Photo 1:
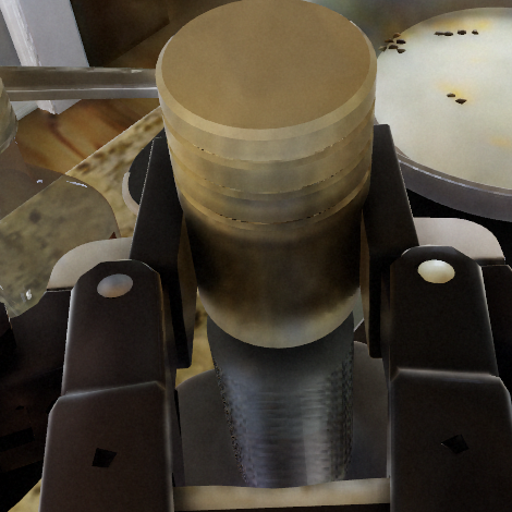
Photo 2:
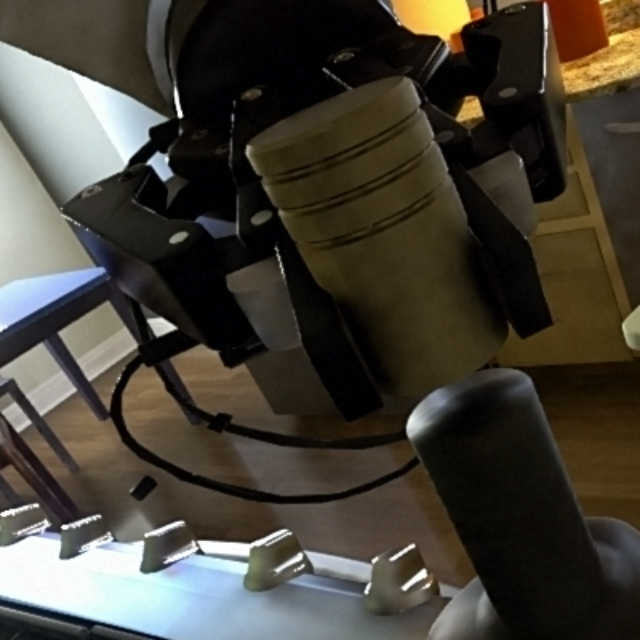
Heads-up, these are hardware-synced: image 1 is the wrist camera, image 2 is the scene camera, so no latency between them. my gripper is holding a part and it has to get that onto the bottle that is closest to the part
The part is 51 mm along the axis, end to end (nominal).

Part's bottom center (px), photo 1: (279, 275)
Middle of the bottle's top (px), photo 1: (279, 320)
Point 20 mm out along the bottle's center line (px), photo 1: (273, 260)
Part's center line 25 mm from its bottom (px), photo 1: (273, 183)
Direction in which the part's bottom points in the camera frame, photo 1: [0.05, 0.74, 0.67]
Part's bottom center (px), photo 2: (440, 351)
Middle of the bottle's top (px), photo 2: (469, 406)
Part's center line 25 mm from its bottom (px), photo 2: (389, 243)
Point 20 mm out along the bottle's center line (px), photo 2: (434, 327)
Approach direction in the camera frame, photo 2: [0.33, 0.83, 0.46]
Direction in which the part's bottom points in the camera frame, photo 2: [0.34, 0.81, 0.48]
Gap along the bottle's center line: 15 mm
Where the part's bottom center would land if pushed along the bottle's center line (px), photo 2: (466, 409)
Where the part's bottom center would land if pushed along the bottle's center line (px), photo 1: (283, 318)

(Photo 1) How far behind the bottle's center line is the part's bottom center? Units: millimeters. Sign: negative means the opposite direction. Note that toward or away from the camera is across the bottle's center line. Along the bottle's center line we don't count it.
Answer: 0

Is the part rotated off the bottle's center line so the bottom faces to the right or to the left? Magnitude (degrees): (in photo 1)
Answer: 1° left

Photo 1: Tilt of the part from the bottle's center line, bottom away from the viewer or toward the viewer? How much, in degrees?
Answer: 1° toward

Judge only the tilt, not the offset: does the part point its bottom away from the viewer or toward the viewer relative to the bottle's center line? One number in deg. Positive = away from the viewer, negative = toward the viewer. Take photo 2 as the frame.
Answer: 1
